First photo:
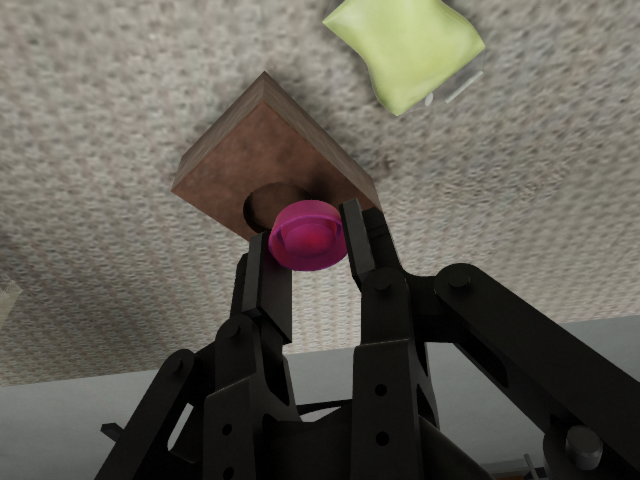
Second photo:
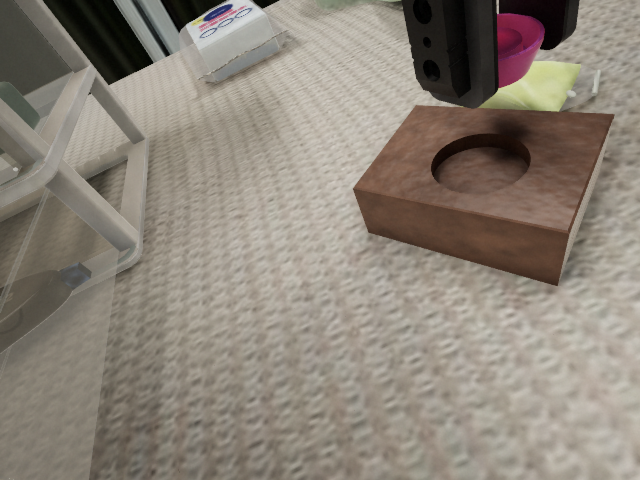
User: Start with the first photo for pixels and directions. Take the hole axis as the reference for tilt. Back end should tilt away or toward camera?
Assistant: toward
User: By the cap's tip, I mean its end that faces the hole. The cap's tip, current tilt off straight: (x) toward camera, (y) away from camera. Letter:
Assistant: x
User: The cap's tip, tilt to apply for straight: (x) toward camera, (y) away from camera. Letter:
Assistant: y
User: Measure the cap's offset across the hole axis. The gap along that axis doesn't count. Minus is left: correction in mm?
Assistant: -11.1 mm
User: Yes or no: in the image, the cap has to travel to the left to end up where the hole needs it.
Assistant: Yes
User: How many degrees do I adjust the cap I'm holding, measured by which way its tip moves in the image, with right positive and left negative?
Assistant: 2°
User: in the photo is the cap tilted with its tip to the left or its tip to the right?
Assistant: left
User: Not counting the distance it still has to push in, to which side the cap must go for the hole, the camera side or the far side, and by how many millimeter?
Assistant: To the far side, 13.9 mm.
